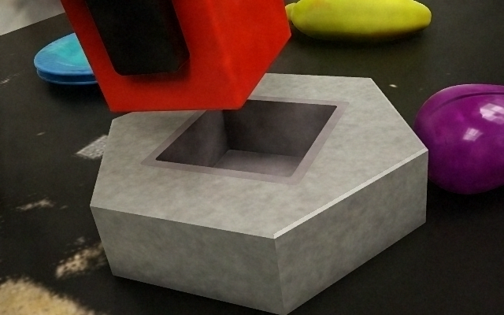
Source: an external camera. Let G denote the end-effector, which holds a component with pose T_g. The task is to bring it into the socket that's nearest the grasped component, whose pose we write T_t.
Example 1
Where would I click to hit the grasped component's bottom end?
(204, 73)
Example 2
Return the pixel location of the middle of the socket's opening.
(250, 131)
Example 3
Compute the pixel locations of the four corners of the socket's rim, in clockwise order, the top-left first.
(153, 160), (220, 97), (337, 105), (290, 177)
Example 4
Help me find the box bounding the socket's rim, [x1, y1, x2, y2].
[153, 97, 337, 177]
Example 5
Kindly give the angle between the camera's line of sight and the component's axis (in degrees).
67°
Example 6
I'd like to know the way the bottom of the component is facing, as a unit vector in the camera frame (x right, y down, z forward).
[0.25, 0.80, 0.54]
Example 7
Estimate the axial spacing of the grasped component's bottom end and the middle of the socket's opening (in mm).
22.9 mm
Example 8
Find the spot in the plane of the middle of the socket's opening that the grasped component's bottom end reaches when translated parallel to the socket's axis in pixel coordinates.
(216, 135)
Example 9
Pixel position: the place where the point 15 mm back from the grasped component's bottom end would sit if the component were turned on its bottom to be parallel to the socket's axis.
(196, 28)
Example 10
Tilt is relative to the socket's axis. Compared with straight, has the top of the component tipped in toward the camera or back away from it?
It has tipped 3 degrees in toward the camera.
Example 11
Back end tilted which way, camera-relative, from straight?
Toward the camera.
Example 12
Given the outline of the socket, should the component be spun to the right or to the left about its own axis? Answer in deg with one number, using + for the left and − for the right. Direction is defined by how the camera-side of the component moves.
1
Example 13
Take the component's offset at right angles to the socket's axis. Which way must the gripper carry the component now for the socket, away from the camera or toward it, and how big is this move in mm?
Toward the camera, 1.3 mm.
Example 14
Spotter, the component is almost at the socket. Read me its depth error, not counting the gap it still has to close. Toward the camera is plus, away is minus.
-1.3 mm
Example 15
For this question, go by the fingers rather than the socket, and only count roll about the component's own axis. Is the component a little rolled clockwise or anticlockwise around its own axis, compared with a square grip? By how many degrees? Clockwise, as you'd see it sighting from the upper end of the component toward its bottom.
Anticlockwise, 1°
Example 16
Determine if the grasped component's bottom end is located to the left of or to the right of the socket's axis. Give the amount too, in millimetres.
Left, 11.8 mm
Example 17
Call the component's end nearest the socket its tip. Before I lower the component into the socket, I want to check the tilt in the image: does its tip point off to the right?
Yes
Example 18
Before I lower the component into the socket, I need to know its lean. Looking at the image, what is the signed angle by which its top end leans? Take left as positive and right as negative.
8°
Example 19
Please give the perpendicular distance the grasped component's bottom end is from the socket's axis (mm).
11.9 mm
